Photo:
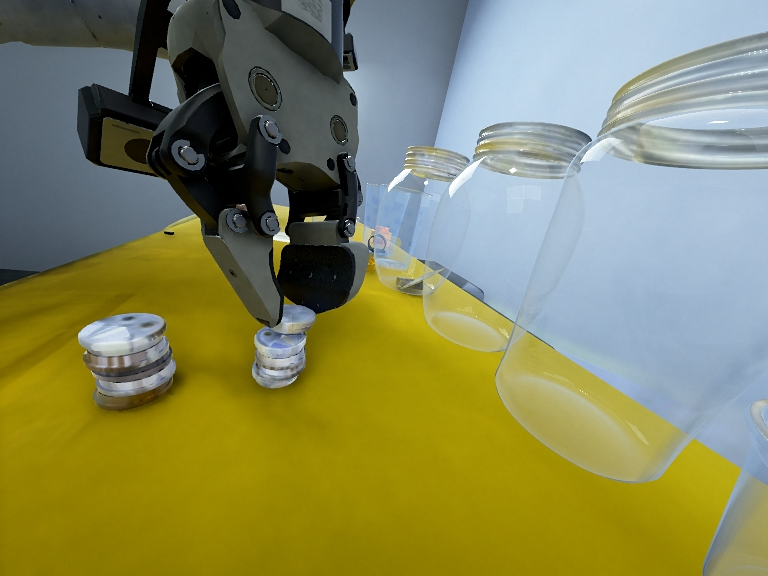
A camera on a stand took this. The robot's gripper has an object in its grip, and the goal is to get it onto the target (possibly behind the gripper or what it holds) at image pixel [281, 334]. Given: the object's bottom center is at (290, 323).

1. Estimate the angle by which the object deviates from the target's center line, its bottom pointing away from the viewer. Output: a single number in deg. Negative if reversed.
-3

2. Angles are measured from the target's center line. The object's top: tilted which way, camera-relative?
Away from the camera.
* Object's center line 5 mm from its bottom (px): (291, 315)
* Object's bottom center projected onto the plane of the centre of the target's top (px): (290, 331)
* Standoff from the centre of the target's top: 5 mm
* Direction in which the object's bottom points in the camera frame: [-0.18, 0.94, 0.28]

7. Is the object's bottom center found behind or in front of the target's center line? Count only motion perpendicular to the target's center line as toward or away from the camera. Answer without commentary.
Behind
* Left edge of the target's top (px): (254, 334)
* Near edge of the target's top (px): (280, 349)
